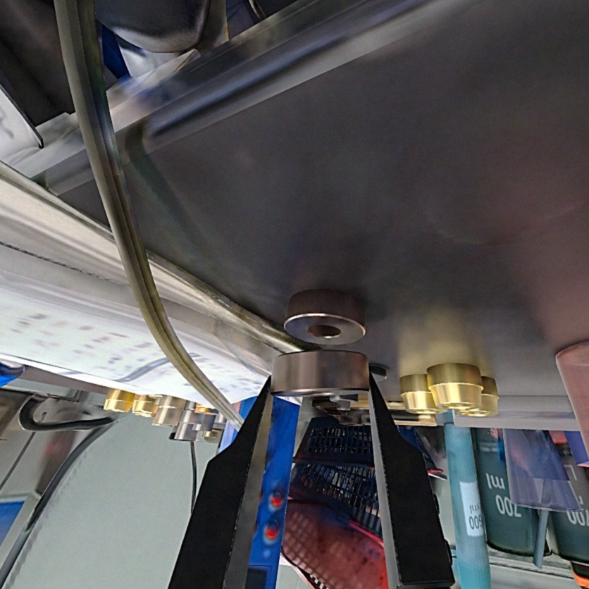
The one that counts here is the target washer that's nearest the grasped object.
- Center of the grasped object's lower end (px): x=320, y=358
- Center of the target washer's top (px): x=324, y=331
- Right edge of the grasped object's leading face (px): x=367, y=357
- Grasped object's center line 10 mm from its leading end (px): x=320, y=384
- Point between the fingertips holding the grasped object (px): x=320, y=376
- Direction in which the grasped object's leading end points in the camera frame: [-0.04, -0.88, 0.48]

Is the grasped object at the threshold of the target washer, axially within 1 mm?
No
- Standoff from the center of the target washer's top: 15.8 mm
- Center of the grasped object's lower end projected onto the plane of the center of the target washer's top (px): x=324, y=323

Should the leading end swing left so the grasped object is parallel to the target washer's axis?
No

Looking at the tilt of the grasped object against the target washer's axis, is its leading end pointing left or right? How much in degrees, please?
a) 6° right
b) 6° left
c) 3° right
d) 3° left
b

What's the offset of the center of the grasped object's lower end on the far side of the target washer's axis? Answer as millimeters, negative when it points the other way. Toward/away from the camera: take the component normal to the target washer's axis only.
-11.0

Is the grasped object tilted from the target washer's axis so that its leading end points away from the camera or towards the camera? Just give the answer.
Towards

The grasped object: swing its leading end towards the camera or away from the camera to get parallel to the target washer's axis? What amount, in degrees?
Away, 6°
